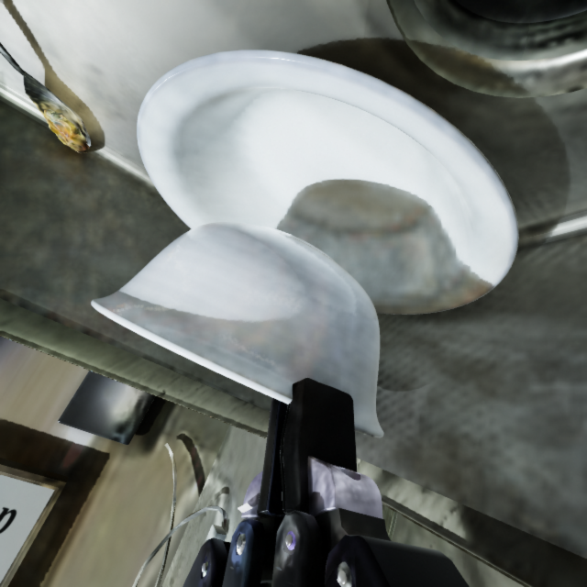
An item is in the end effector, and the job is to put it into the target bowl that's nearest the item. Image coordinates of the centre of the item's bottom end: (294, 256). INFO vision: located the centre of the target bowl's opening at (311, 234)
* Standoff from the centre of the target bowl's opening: 8.1 mm
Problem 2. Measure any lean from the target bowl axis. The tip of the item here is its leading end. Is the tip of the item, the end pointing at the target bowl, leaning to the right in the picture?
Yes
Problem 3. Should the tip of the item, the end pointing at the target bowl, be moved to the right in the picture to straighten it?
No
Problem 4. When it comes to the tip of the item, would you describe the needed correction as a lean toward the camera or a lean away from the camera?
Away
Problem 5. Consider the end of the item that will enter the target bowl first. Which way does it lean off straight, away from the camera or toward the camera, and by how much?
Toward the camera, 6.4°
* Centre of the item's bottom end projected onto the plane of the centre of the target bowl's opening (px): (299, 244)
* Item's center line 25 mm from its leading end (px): (274, 297)
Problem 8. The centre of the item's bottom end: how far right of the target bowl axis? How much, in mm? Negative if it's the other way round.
-4.0
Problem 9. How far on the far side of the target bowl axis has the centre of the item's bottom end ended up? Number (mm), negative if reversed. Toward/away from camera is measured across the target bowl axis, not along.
+15.3
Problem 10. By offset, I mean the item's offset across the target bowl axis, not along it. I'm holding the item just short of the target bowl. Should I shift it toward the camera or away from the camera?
I should shift it toward the camera.
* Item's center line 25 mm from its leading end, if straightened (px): (276, 297)
